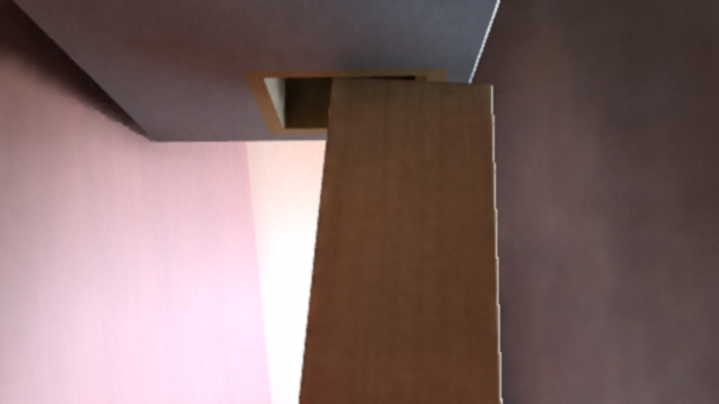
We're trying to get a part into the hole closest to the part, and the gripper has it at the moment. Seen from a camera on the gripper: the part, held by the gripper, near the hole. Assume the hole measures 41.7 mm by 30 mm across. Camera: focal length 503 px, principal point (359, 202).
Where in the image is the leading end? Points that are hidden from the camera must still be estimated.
(408, 108)
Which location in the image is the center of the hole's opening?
(347, 105)
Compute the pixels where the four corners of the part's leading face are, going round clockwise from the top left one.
(332, 75), (492, 82), (471, 136), (338, 129)
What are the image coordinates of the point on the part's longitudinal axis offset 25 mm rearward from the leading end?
(404, 195)
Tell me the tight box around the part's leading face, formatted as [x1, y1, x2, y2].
[332, 75, 492, 136]
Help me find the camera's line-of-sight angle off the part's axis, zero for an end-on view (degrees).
58°
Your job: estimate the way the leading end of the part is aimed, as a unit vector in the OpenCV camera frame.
[0.07, -0.93, 0.36]
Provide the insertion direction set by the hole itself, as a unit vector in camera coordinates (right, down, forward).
[0.00, -0.96, 0.29]
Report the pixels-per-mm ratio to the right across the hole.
3.5
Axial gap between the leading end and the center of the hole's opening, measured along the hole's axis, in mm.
5.0 mm
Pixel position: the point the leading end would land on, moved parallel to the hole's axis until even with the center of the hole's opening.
(407, 92)
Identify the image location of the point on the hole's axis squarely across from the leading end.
(347, 121)
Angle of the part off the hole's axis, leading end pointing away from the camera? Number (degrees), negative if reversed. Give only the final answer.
4
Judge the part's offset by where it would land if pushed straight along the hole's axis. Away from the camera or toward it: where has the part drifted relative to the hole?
Toward it
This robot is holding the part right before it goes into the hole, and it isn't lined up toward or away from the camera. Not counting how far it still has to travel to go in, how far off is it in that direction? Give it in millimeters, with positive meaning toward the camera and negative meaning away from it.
+6.6 mm
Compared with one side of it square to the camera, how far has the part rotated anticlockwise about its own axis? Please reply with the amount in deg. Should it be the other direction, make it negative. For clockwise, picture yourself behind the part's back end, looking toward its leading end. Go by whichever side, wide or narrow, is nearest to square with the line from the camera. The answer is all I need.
-3
